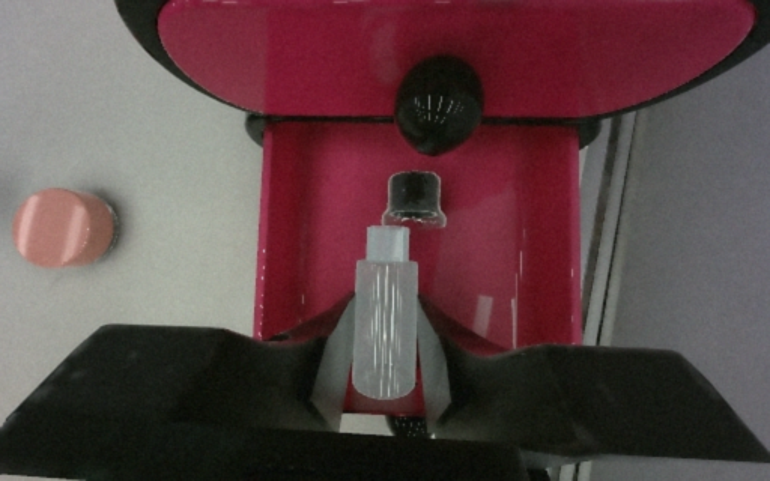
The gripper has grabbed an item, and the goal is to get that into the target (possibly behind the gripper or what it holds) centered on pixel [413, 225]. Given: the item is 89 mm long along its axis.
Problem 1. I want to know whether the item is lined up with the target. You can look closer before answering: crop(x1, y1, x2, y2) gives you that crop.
crop(280, 170, 480, 370)
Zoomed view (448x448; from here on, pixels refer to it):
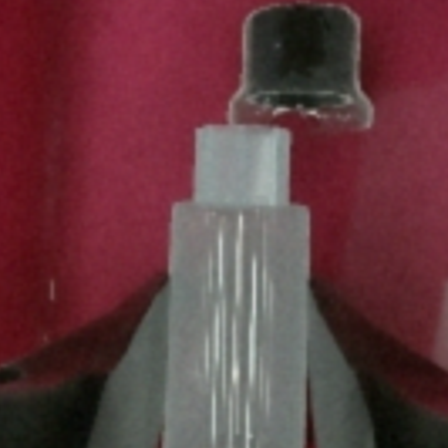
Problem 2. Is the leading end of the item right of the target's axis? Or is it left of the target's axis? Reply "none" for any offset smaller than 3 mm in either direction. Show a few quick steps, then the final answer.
Leading end at x=243, y=129, target at x=299, y=124
Gap along the axis ≈ 2.1 mm
Pushed straight in, it lands at x=243, y=122
Its miss has a component of 55.9 px left
Scale that way ≈ 3.77 px/mm
Offset = 55.9 / 3.77 = 14.8 mm
So: Left
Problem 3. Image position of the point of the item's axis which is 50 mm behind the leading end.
x=237, y=322
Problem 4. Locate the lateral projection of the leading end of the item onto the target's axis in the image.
x=299, y=132
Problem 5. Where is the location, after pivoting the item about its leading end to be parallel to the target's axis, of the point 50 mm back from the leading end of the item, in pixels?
x=237, y=322
